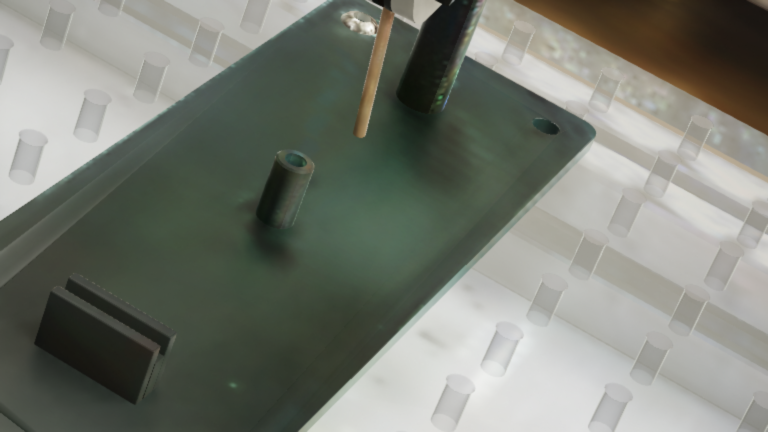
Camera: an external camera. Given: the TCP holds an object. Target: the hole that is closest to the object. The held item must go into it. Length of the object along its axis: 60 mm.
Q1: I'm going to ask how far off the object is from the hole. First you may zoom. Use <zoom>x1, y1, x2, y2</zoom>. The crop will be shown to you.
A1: <zoom>230, 0, 520, 290</zoom>
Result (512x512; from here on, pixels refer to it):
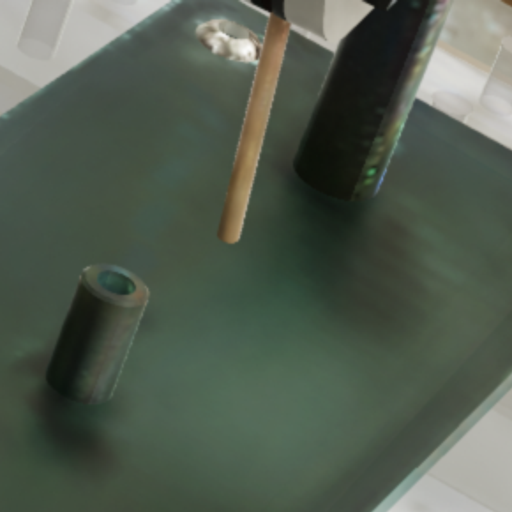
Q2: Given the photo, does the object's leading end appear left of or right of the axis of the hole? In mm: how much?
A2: right, 10 mm
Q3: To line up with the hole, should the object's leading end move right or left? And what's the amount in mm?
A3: left, 10 mm
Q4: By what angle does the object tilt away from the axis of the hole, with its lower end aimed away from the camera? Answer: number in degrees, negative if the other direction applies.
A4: -3
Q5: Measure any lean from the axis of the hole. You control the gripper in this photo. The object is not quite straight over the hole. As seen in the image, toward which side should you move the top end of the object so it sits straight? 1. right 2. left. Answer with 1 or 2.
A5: 1
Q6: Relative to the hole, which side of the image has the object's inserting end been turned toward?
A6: Right
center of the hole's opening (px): [116, 282]
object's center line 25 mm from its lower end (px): [276, 34]
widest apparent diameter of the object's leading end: 23 px
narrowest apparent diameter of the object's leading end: 10 px
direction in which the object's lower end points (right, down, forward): [-0.22, 0.86, 0.47]
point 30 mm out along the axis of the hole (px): [199, 56]
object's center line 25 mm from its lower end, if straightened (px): [300, 47]
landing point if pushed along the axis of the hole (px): [197, 315]
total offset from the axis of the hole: 10 mm
